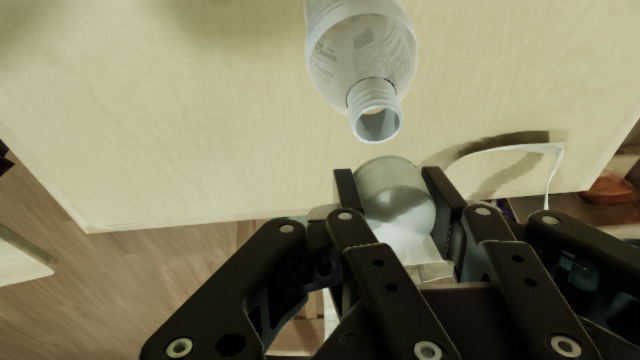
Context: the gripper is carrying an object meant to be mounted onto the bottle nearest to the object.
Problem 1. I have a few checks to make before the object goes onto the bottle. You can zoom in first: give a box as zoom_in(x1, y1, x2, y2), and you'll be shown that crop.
zoom_in(280, 40, 480, 240)
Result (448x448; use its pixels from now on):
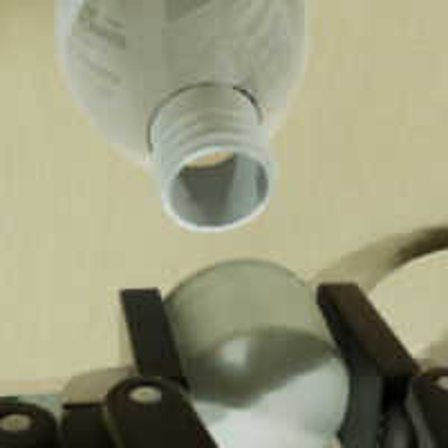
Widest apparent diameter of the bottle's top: 116 px
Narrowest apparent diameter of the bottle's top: 84 px
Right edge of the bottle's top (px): (276, 176)
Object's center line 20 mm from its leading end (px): (257, 395)
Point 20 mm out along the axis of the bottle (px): (233, 256)
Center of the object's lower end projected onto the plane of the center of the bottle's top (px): (204, 193)
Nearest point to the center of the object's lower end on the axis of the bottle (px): (251, 329)

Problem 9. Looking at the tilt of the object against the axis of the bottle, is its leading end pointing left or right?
Left

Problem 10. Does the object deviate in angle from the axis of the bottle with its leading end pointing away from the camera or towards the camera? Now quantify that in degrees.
Away, 17 degrees

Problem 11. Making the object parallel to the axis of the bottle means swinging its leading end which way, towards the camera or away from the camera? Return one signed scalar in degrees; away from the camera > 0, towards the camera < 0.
-17
